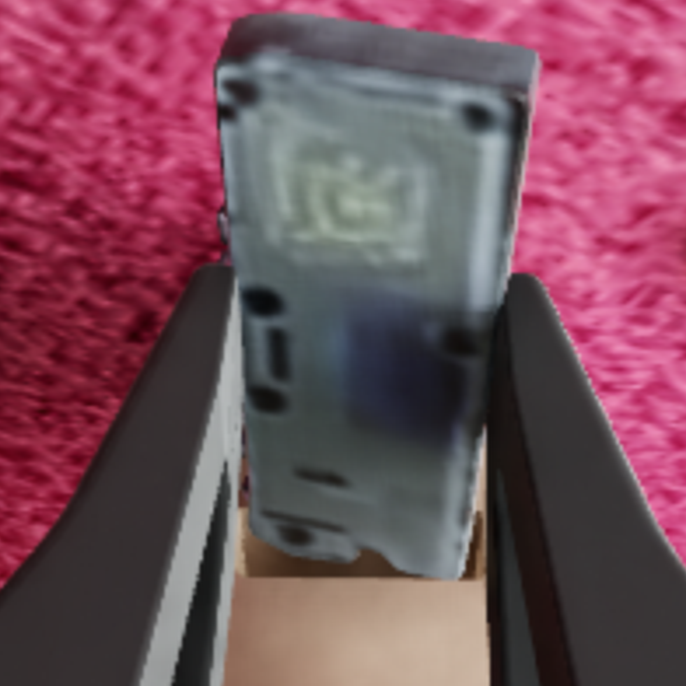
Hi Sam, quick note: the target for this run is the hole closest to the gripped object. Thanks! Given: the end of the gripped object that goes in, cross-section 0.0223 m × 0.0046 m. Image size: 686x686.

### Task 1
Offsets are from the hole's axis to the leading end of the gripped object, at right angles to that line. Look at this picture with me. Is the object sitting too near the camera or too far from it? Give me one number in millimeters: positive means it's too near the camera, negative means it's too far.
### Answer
+3.0 mm
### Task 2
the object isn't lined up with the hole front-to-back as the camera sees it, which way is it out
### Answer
forward, toward the camera
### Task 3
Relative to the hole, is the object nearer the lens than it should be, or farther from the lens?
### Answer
Nearer
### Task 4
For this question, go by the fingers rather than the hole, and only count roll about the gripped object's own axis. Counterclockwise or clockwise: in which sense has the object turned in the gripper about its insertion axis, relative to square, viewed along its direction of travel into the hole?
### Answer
Clockwise
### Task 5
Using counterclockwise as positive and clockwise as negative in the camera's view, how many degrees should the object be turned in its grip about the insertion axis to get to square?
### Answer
+11°
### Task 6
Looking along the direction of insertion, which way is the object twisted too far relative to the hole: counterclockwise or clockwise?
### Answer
clockwise
